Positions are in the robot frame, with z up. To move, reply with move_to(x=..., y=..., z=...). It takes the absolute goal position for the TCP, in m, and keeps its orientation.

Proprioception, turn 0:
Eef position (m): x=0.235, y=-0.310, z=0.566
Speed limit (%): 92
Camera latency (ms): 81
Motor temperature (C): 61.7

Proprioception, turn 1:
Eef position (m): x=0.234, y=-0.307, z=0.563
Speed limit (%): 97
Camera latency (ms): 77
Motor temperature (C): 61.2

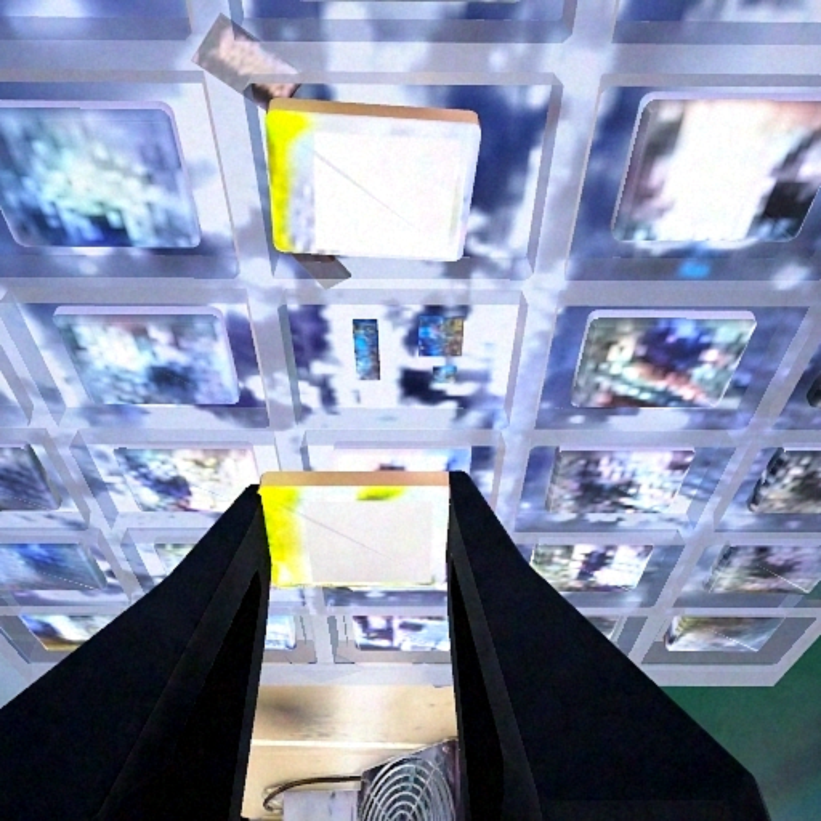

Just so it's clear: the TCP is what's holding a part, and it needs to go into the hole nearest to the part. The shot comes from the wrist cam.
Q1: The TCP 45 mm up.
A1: move_to(x=0.234, y=-0.307, z=0.608)
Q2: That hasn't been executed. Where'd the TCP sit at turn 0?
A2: x=0.235, y=-0.310, z=0.566
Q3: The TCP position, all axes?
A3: x=0.234, y=-0.307, z=0.563
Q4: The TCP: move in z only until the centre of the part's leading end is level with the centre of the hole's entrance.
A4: move_to(x=0.234, y=-0.307, z=0.530)
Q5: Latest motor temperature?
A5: 61.2 C
